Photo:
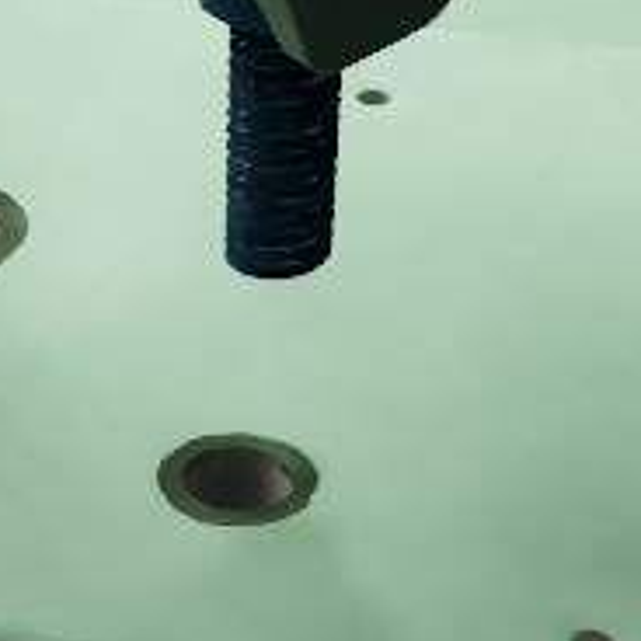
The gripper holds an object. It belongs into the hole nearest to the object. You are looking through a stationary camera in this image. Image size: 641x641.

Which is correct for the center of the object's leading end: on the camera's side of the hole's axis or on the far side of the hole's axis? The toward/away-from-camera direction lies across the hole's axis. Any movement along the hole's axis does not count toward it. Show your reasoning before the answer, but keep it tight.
Leading end at [278, 251], hole at [236, 478]
Gap along the axis ≈ 19.4 mm
Pushed straight in, it lands at [259, 471]
Its miss has a component of 8.1 px away from the camera
Scale that way ≈ 7.19 px/mm
Offset = 8.1 / 7.19 = 1.1 mm
Answer: far side

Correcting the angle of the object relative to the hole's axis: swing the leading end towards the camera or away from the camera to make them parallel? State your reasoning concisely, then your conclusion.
If it were straight, the object would be seen about 61° from end-on
It's seen about 58° from end-on
Its rear end leans 61 - 58 = 3° towards the camera, so its leading end points away from the camera
Answer: towards

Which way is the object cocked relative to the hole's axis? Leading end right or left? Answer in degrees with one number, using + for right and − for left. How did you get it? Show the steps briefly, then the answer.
Leading end at [278, 251]
10 mm back along its center line: [282, 128]
If it were straight, that would be at [289, 124]
The difference has a component of 5.9 px left
At about 14.27 px/mm, that's 5.9 / 14.27 = 0.4 mm
Its rear end leans asin(0.4 / 10) = 2° that way, so its leading end points right
Answer: +2

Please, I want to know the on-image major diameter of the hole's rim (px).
113

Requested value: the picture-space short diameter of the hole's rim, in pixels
64

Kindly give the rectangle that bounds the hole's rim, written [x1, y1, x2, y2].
[180, 447, 293, 510]

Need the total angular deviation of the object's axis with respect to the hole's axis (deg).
4
